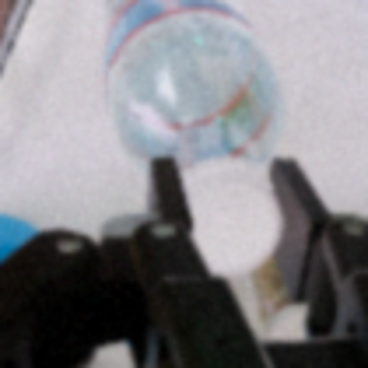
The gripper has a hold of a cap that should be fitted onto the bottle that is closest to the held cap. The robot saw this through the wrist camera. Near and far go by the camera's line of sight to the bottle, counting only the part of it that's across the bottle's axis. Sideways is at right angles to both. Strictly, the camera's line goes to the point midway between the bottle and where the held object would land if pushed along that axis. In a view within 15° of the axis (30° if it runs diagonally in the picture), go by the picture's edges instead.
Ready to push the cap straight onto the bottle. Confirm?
Not yet. Tilt the cap's back end 5.8° away from the viewer, pivoting on its leading end. Move the cap 2.0 mm to the right and 2.9 mm away from the viewer. Then guide it straight on.
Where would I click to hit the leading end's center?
[221, 205]
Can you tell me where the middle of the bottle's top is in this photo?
[222, 183]
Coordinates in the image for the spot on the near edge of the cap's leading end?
[206, 158]
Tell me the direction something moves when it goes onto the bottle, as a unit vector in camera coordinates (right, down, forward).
[0.03, -0.40, 0.92]
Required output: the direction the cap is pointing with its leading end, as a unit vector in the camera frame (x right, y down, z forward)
[0.06, -0.31, 0.95]
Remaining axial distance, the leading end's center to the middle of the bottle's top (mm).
13.5 mm
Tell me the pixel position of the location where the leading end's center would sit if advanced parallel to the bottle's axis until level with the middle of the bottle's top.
[213, 177]
